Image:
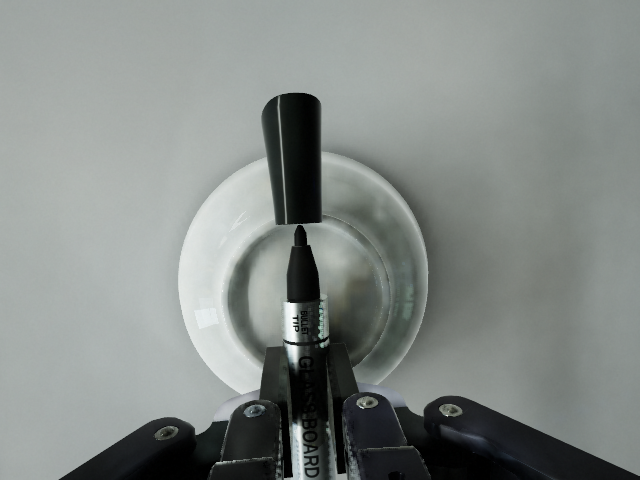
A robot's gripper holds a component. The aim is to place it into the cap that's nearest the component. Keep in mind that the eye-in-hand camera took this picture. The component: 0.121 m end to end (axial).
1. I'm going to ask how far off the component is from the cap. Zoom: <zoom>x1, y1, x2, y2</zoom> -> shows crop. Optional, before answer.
<zoom>240, 190, 350, 300</zoom>
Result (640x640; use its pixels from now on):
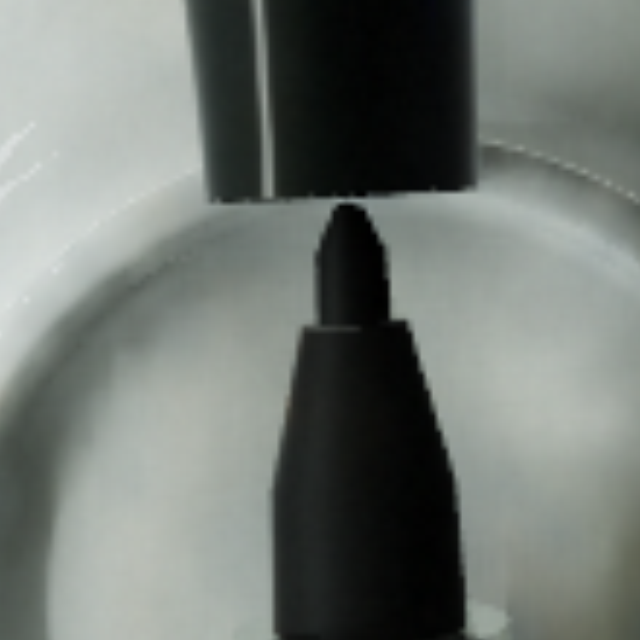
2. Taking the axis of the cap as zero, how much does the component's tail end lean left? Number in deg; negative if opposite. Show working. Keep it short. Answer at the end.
Leading end at (347, 201)
20 mm back along its center line: (366, 558)
If it were straight, that would be at (367, 561)
The difference has a component of 0.0 px left
At about 18.0 px/mm, that's 0.0 / 18.0 = 0.0 mm
Its tail end leans asin(0.0 / 20) = 0° that way
Answer: 0
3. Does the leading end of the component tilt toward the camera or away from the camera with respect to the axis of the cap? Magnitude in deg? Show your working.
If it were straight, the component would be seen about 89° from end-on
It's seen about 92° from end-on
Its tail end leans 92 - 89 = 3° away from the camera, so its leading end points toward the camera
Answer: toward, 3°
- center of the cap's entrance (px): (342, 196)
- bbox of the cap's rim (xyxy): [223, 190, 461, 202]
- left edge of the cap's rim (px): (222, 202)
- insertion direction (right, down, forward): [-0.05, -1.00, -0.03]
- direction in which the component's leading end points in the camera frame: [-0.05, -1.00, -0.08]
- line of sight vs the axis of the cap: 89°
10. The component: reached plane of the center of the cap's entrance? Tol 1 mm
yes
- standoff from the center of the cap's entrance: 0.3 mm
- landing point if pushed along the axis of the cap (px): (347, 195)
